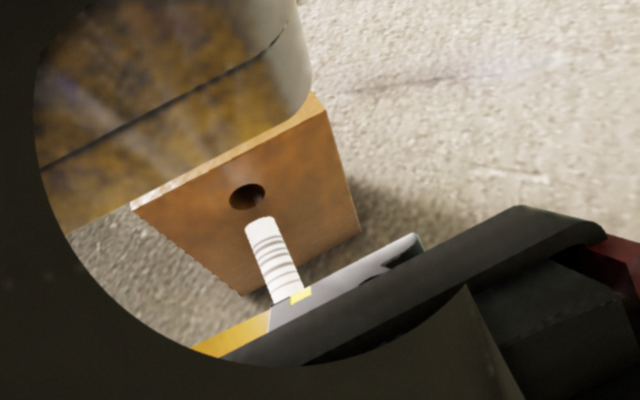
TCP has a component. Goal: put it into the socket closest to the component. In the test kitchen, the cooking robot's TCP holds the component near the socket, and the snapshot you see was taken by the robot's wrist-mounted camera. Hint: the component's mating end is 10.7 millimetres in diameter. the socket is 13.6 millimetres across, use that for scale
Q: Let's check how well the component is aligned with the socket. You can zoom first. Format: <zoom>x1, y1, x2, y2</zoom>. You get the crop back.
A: <zoom>170, 140, 360, 330</zoom>
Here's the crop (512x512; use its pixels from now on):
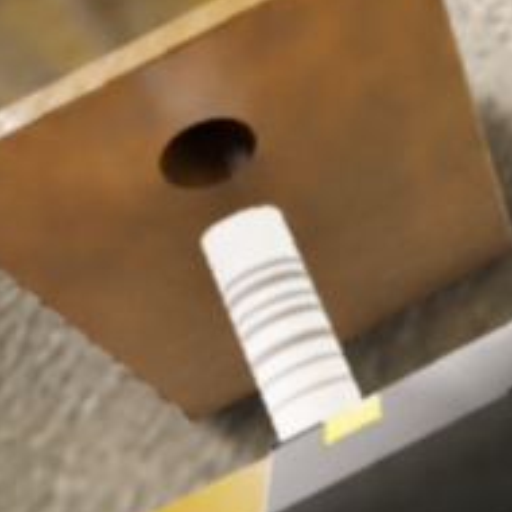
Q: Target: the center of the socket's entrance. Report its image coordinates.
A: (208, 154)
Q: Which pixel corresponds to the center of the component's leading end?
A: (241, 228)
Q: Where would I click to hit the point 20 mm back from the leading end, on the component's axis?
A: (300, 368)
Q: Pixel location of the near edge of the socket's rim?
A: (195, 123)
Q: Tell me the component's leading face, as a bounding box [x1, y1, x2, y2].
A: [201, 206, 280, 249]
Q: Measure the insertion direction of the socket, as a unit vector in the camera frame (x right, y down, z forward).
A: [-0.42, -0.71, 0.57]
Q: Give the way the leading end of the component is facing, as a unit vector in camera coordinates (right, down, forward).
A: [-0.42, -0.84, 0.35]
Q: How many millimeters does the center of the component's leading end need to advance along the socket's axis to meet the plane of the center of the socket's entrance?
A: 13 mm
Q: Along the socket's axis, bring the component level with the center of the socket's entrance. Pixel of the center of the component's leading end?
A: (210, 157)
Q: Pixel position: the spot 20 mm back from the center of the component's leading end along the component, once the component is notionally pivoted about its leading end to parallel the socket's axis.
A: (296, 354)
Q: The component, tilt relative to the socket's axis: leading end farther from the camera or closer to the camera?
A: Closer
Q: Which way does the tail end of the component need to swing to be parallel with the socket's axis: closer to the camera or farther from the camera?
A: Closer
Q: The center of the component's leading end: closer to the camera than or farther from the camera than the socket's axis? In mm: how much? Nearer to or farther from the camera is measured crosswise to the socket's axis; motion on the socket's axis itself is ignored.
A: Farther, 1 mm
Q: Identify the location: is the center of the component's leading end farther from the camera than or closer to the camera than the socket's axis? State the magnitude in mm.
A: Farther, 1 mm
